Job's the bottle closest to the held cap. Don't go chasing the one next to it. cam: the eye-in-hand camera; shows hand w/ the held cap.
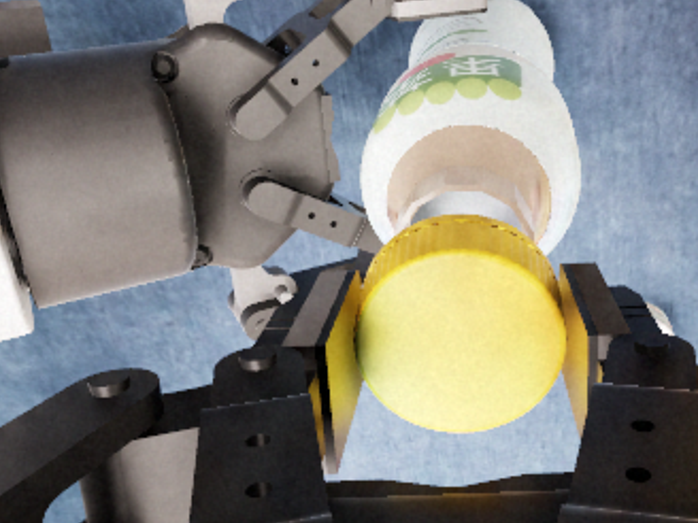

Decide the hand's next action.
Shift the held cap 3.1 mm further from the camera. Then slide it straight on.
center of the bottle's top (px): (464, 250)
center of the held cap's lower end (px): (461, 303)
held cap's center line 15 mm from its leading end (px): (460, 343)
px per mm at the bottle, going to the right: 4.2
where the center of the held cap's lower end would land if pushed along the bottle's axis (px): (464, 238)
